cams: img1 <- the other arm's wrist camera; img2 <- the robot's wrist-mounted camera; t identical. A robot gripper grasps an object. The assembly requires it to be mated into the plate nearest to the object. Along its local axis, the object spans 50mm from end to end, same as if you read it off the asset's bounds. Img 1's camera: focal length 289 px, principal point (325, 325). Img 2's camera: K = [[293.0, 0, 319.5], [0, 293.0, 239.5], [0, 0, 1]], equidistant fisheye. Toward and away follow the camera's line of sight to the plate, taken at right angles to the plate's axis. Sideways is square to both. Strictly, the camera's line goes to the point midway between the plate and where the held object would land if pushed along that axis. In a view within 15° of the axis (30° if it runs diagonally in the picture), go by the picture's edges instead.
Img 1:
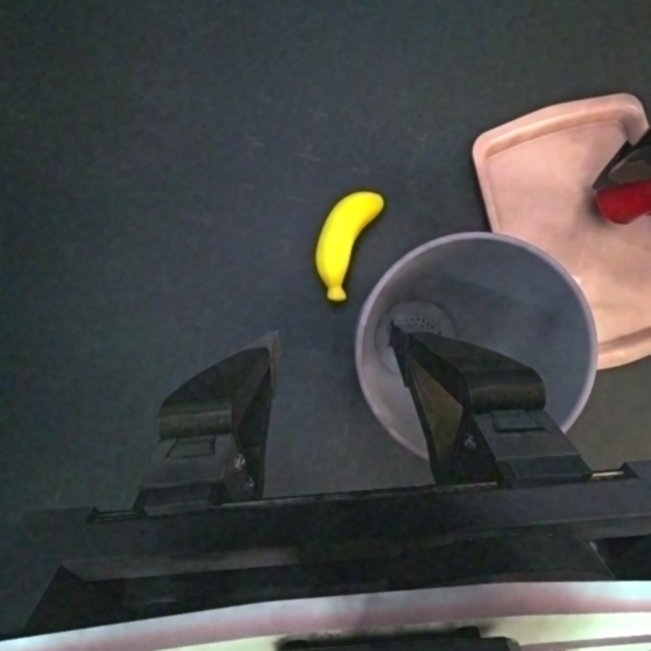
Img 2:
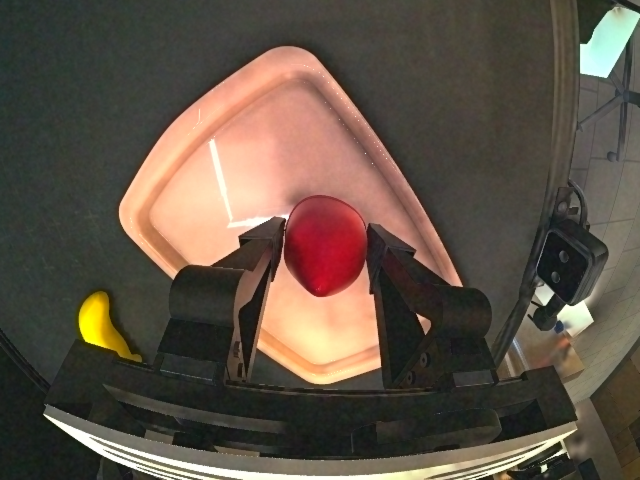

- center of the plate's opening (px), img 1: (589, 234)
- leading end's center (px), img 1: (617, 200)
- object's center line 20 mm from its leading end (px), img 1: (645, 186)
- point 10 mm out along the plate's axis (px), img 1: (600, 230)
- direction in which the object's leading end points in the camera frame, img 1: [-0.04, 0.10, 0.99]
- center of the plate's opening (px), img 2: (311, 273)
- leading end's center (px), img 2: (323, 234)
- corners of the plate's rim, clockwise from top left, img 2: (120, 218), (300, 43), (471, 312), (317, 383)
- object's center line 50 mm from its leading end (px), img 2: (327, 289)
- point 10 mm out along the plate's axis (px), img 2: (310, 284)
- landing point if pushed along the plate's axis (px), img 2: (323, 228)
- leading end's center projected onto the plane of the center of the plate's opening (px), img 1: (610, 203)
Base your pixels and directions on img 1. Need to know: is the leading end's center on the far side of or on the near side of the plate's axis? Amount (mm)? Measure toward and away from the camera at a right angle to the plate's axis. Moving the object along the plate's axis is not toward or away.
far side, 25.8 mm
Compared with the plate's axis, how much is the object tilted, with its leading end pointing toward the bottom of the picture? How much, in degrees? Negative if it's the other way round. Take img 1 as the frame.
4
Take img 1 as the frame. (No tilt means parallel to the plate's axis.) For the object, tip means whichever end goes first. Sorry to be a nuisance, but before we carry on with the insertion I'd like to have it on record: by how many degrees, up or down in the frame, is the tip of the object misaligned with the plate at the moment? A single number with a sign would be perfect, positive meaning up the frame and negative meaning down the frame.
-4°
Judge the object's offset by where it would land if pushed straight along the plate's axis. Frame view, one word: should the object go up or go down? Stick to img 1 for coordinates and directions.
down
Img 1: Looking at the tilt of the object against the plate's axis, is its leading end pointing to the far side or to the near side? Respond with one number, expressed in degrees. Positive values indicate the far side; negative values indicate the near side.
-5
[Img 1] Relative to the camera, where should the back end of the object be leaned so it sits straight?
Toward the camera
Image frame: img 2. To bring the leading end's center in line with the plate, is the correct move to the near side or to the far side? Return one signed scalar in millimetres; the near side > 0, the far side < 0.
-30.7
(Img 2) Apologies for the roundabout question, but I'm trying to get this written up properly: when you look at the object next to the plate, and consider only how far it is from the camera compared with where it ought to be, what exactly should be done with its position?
Move it farther from the camera
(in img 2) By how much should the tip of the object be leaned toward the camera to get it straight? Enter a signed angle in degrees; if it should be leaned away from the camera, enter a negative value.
7°
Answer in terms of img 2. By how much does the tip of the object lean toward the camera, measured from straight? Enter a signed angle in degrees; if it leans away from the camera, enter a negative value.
-7°
